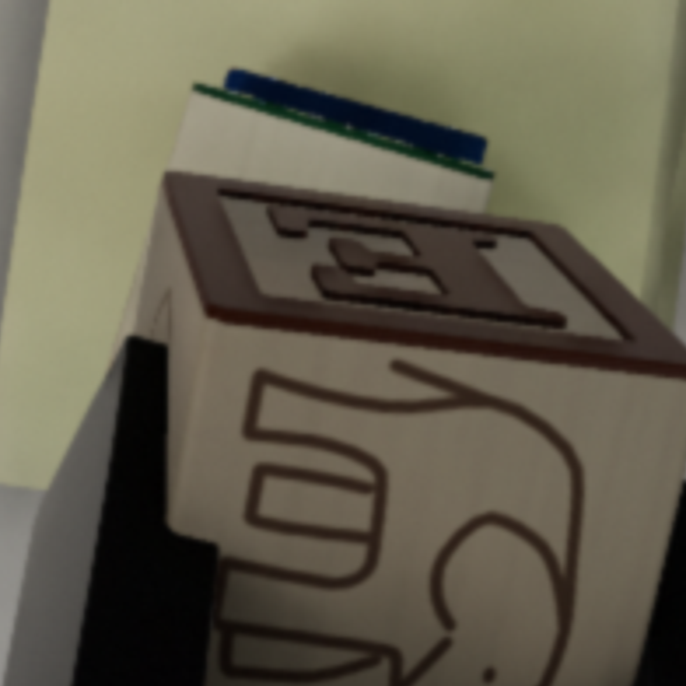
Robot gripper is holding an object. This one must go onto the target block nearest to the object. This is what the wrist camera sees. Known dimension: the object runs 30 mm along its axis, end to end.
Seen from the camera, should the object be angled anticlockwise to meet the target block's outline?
No
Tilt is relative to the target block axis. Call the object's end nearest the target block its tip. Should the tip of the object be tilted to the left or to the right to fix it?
The tip should be tilted to the right.
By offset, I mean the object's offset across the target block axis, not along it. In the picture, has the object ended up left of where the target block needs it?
No
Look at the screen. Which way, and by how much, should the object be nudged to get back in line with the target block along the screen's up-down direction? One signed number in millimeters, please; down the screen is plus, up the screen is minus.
-5.1 mm
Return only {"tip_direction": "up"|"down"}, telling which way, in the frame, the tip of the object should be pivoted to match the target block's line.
{"tip_direction": "down"}
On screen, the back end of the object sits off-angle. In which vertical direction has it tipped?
Down
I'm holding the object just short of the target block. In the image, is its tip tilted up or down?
Up
